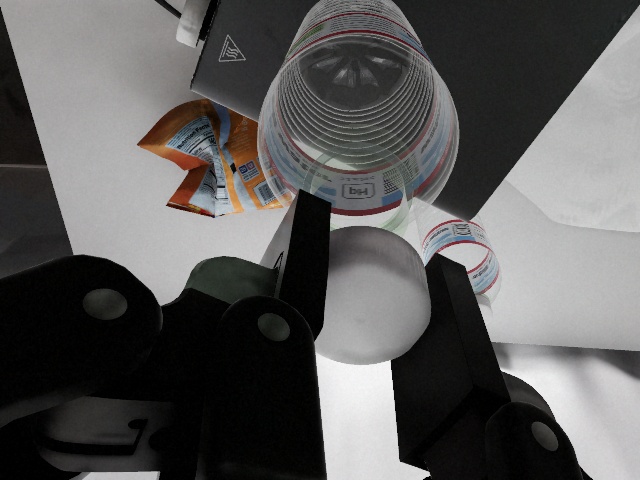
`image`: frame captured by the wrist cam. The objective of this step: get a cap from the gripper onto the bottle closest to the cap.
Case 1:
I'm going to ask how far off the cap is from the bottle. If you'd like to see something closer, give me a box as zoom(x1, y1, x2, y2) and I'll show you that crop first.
zoom(200, 140, 470, 410)
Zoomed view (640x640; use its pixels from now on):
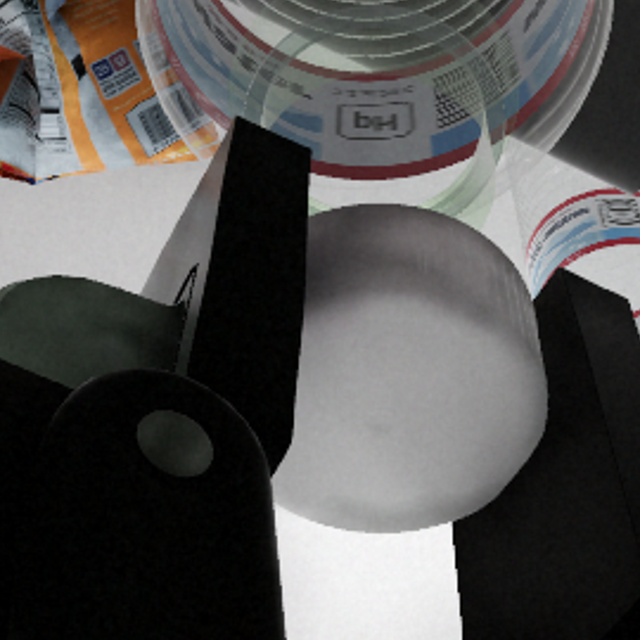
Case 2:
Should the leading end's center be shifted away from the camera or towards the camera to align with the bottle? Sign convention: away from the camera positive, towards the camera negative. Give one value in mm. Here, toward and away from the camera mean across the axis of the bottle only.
-4
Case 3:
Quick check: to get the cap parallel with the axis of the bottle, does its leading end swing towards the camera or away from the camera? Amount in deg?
towards, 0.1°
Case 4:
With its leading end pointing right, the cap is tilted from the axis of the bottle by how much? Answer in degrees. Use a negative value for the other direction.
-0.4
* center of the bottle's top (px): (373,133)
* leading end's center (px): (377,337)
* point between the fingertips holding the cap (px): (385,282)
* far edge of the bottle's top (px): (373,244)
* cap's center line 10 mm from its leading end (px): (379,413)
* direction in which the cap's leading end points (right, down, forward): [0.05, -0.54, 0.84]
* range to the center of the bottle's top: 12.7 cm
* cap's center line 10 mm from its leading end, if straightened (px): (378,413)
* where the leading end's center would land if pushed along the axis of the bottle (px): (376,168)
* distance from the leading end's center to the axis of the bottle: 4 mm
